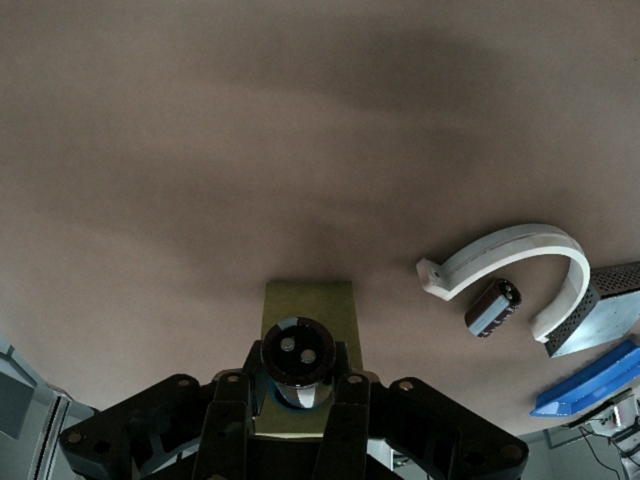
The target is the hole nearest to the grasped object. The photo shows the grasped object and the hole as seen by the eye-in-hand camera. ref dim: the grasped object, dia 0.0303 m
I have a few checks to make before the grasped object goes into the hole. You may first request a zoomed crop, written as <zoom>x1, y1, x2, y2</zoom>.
<zoom>220, 260, 400, 440</zoom>
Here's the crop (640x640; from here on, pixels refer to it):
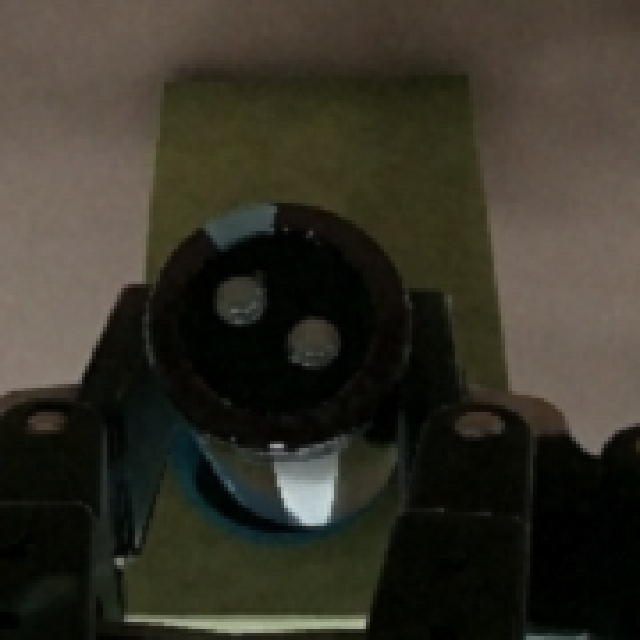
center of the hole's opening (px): (283, 439)
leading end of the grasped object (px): (305, 436)
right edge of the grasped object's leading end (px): (399, 424)
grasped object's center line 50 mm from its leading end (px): (282, 346)
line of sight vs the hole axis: 23 degrees
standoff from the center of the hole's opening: 3.1 mm
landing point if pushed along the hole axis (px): (305, 443)
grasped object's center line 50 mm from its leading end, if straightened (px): (291, 279)
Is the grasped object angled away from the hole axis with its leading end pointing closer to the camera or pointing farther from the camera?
farther
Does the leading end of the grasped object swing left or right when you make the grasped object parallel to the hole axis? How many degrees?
left, 2 degrees
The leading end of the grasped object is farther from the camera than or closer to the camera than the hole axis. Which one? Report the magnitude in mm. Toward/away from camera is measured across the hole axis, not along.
closer, 1.1 mm
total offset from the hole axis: 3.7 mm
